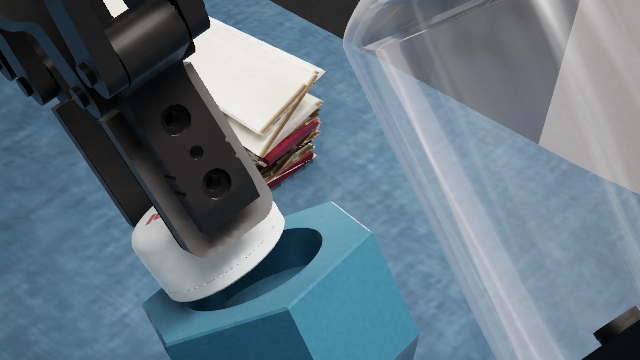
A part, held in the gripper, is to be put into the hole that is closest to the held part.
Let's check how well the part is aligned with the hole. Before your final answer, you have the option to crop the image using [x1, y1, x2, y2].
[80, 70, 370, 360]
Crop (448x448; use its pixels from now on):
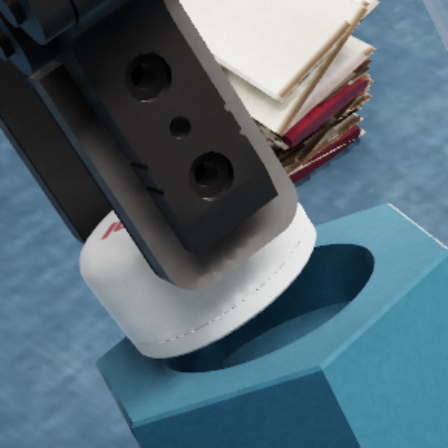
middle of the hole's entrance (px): (266, 306)
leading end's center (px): (227, 291)
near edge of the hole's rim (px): (287, 345)
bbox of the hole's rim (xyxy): [161, 243, 374, 372]
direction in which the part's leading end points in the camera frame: [0.53, 0.79, 0.32]
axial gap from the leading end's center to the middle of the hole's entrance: 3.0 mm
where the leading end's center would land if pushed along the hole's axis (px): (236, 308)
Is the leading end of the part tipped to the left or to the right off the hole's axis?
right
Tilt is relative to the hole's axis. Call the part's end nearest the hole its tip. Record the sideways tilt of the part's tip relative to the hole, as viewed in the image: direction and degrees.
Right, 8°
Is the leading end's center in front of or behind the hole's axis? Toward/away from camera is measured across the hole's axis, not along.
behind
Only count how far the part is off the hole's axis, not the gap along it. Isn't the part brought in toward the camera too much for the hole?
No
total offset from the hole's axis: 6.5 mm
